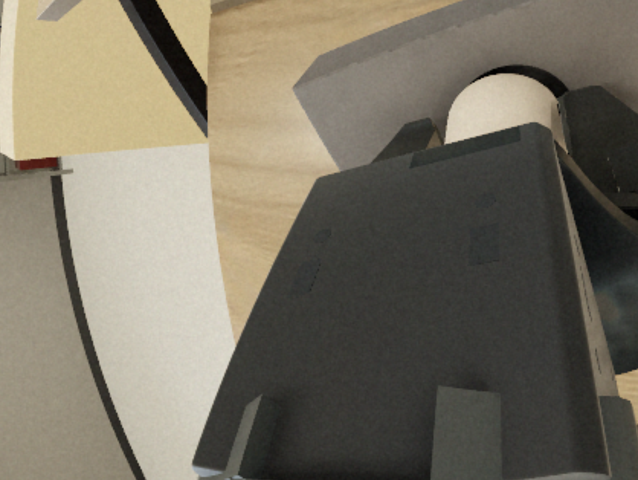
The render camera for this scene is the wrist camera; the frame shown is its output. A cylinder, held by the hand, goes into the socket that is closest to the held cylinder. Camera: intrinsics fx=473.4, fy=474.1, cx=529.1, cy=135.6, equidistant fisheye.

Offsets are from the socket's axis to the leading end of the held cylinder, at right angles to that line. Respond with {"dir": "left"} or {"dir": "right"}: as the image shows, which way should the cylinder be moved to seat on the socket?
{"dir": "right"}
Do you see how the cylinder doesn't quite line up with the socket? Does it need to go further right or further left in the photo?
It needs to go further right.
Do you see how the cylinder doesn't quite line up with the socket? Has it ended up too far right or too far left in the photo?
It's ended up too far left.
